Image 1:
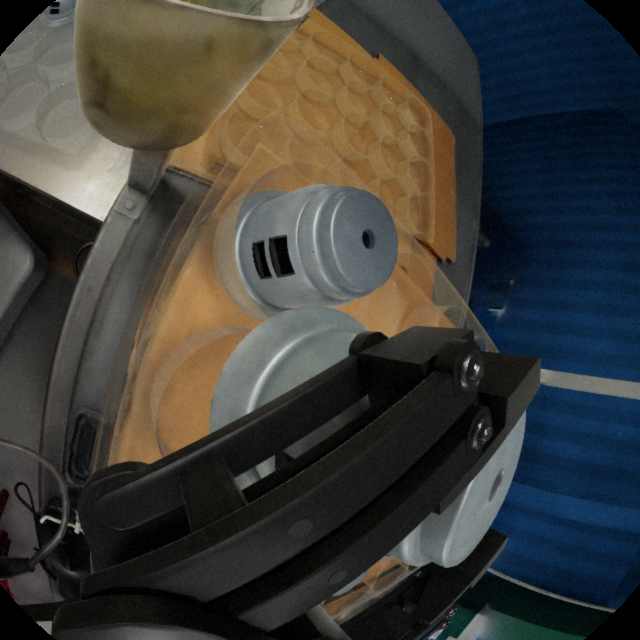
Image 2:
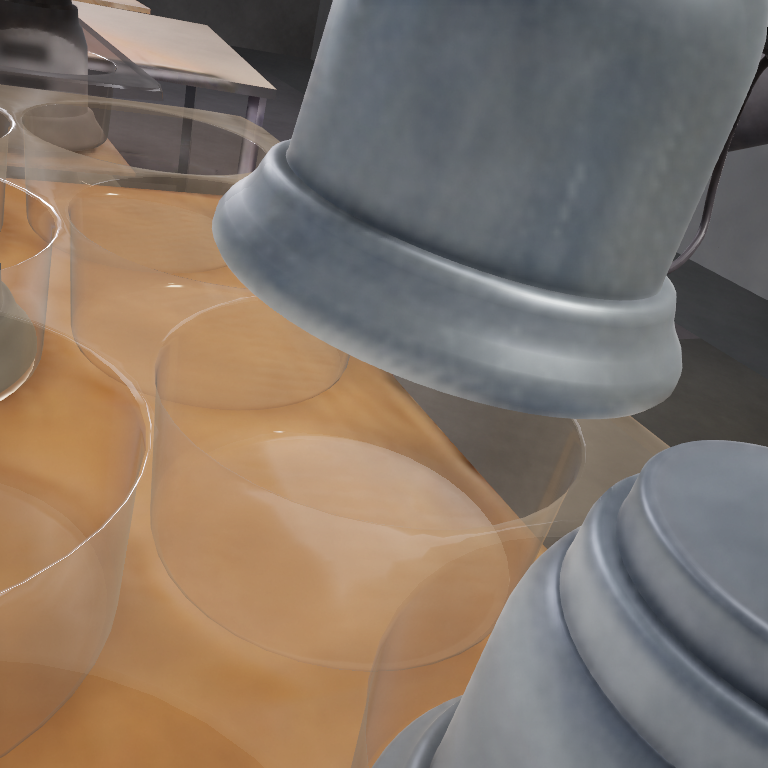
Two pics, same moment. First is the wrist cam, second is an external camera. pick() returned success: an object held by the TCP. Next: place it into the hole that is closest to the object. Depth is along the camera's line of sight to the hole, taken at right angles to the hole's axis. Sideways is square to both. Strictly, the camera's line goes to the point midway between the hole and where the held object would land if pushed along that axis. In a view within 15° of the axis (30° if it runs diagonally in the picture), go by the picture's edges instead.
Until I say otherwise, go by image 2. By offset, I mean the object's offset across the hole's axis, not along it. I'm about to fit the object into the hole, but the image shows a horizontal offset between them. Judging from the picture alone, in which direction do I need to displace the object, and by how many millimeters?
Left, 9.4 mm.
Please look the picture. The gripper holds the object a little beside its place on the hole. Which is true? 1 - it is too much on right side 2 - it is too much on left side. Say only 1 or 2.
1
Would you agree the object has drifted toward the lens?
Yes
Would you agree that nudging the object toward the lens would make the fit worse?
Yes
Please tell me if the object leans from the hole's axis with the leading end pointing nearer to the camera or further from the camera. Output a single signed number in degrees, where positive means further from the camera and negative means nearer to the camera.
-1
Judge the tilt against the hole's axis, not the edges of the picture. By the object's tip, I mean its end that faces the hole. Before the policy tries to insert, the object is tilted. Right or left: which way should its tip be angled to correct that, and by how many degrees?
Right, 5 degrees
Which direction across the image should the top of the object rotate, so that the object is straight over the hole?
Left
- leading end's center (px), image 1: (311, 411)
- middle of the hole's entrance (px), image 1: (251, 424)
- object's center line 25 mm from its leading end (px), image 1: (350, 429)
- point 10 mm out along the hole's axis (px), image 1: (260, 432)
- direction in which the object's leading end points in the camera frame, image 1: [-0.60, -0.03, 0.80]
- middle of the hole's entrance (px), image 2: (375, 388)
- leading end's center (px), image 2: (446, 288)
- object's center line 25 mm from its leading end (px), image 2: (493, 164)
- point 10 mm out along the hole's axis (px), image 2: (384, 351)
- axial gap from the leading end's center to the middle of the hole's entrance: 35.8 mm
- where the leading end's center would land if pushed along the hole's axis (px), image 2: (404, 440)
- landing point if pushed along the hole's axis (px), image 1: (270, 389)
